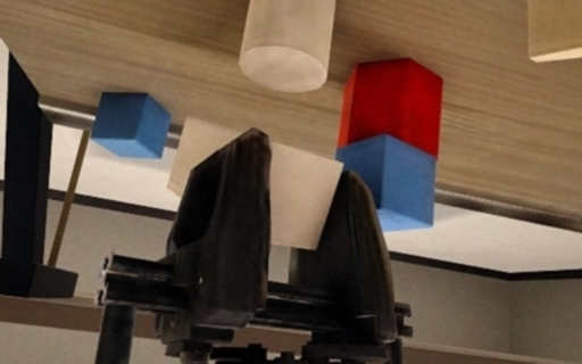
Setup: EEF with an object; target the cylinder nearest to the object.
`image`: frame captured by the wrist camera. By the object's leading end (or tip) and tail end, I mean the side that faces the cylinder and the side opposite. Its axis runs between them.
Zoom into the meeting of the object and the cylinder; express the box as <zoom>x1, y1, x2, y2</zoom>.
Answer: <zoom>110, 0, 390, 280</zoom>
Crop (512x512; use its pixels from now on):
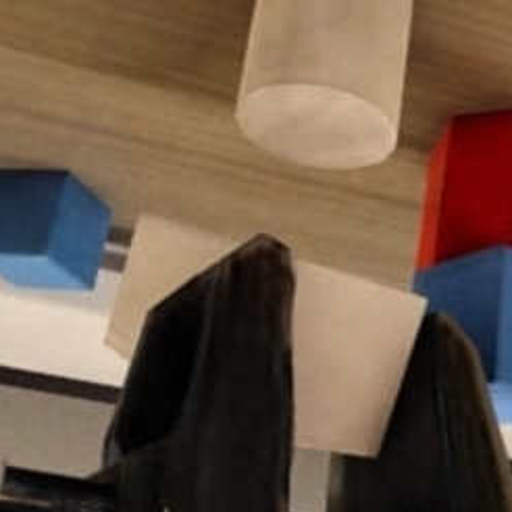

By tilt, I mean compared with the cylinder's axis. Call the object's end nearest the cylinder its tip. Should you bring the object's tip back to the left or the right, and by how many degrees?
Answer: The left, 8°

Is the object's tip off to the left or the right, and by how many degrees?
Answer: The right, 8°

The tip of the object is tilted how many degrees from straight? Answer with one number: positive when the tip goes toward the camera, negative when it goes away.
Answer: +20°

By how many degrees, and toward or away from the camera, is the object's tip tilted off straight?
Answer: 20 degrees, toward the camera.

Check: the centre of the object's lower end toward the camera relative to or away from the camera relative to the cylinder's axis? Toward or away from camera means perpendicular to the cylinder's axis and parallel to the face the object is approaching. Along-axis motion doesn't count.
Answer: Away

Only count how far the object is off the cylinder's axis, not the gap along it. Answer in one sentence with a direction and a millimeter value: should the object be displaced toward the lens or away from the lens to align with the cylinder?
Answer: It should be displaced 12.6 mm toward the lens.

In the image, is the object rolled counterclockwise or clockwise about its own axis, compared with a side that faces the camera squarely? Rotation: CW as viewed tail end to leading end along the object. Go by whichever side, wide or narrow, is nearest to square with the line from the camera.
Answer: Clockwise

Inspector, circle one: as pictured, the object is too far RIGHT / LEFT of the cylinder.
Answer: Left

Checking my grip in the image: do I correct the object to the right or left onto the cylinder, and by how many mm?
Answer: Right, 5.0 mm

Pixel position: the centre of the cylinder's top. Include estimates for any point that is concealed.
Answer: (316, 132)

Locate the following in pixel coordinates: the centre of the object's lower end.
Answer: (270, 250)

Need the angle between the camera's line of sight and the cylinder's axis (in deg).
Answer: 61

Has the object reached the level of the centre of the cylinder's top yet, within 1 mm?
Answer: No

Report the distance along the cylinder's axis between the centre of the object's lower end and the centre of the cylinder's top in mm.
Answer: 19.2 mm

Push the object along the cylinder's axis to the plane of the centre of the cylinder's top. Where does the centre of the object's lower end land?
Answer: (284, 159)
